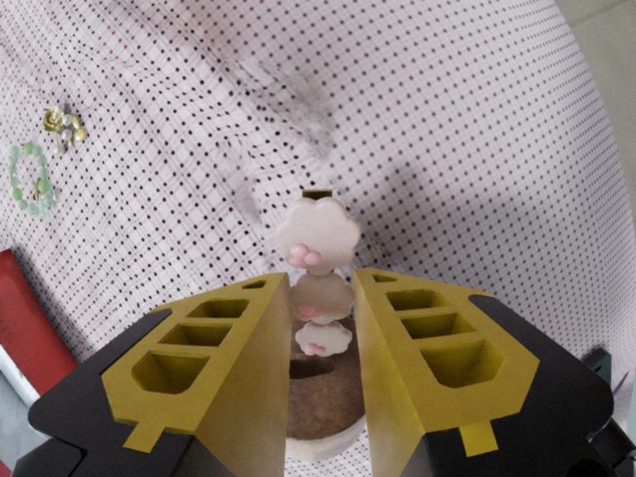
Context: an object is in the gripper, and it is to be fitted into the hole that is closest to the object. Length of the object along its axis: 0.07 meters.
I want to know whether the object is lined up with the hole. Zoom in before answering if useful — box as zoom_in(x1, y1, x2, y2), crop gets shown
zoom_in(220, 230, 410, 420)
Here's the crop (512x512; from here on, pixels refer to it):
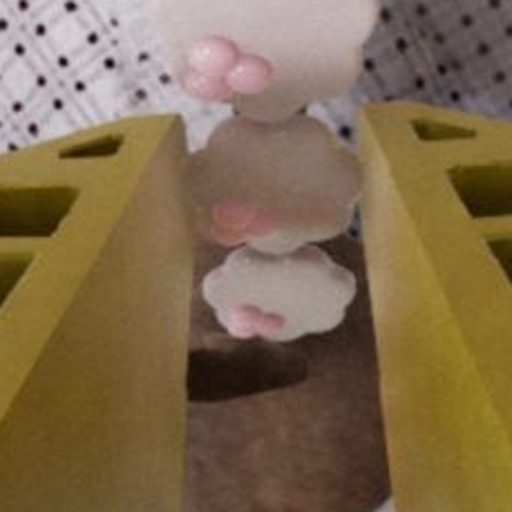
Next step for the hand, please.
Shift the object 8 mm to the left and 3 mm nearer to the camera. Then push it straight in.
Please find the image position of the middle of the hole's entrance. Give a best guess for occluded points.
(228,367)
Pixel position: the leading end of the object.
(281,335)
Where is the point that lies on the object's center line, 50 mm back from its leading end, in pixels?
(270,82)
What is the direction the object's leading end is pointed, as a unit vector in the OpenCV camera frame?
[0.04, 0.74, 0.67]
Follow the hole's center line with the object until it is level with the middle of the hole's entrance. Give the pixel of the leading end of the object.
(282,343)
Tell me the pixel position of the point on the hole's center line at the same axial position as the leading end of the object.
(227,358)
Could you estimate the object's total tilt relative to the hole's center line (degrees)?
0°
